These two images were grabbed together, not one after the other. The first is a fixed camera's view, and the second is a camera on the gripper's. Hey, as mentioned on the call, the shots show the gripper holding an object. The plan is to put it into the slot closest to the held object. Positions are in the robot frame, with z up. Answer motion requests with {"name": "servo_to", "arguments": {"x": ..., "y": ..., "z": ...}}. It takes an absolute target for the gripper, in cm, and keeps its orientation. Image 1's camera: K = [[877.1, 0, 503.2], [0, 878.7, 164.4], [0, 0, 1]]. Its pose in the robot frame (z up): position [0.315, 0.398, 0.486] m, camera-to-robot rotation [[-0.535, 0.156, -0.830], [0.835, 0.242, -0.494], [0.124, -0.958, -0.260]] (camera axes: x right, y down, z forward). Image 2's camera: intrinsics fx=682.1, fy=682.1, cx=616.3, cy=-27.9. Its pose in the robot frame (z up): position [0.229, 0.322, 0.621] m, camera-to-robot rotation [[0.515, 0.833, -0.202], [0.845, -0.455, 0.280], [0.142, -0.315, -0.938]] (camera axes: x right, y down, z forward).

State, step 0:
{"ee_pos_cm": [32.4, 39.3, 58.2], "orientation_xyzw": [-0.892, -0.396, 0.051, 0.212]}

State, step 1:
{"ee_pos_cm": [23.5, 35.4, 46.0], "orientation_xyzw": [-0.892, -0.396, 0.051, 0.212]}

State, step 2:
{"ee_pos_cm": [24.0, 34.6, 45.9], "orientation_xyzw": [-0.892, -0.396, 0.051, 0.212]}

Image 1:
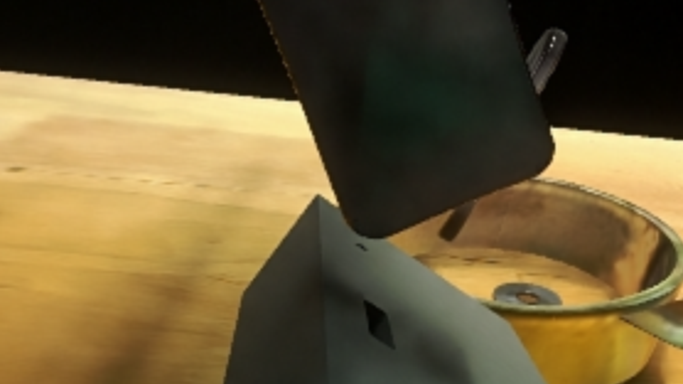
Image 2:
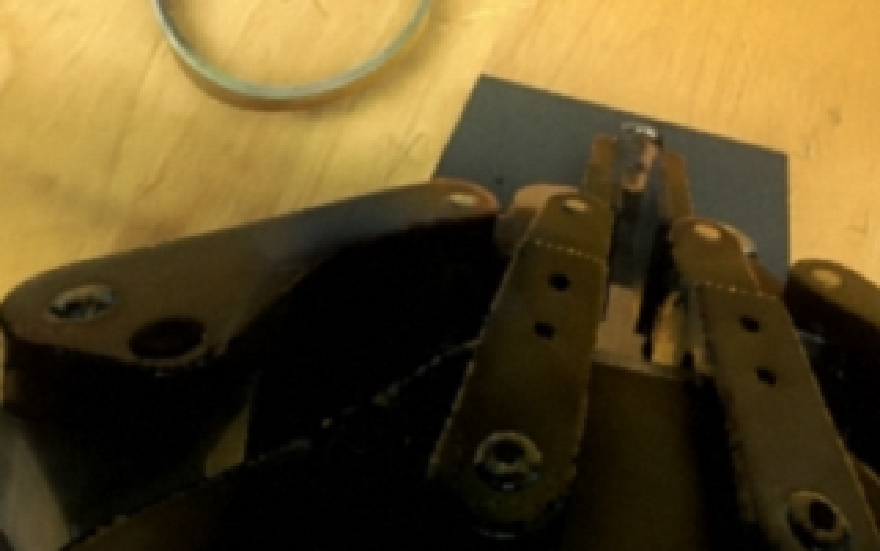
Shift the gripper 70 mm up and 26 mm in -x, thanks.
{"name": "servo_to", "arguments": {"x": 21.4, "y": 34.6, "z": 52.9}}
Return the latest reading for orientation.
[-0.892, -0.396, 0.051, 0.212]
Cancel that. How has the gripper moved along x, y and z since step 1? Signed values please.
[0.5, -0.8, -0.1]
